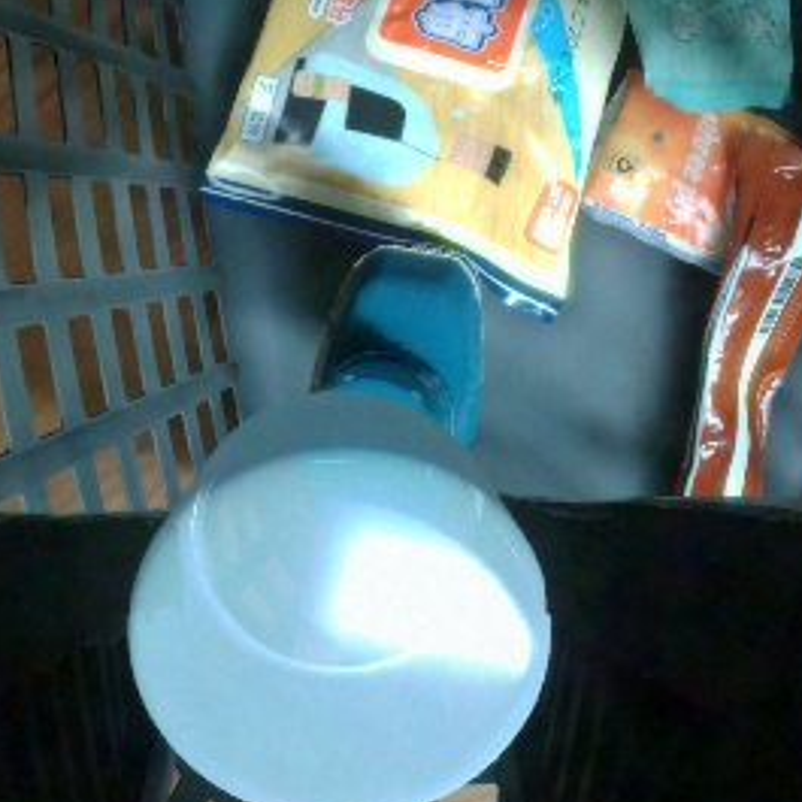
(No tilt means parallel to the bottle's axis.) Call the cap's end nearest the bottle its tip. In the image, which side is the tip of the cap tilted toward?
Left
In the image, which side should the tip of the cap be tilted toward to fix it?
Right
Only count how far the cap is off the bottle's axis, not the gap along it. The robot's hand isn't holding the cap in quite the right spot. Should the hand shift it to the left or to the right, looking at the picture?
It should shift it to the left.
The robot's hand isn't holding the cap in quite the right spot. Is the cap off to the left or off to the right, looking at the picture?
It's off to the right.
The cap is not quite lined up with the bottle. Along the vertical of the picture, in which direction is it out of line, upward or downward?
Upward
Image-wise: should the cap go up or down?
Down
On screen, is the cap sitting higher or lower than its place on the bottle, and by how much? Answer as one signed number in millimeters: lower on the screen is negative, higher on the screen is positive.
+5.3 mm
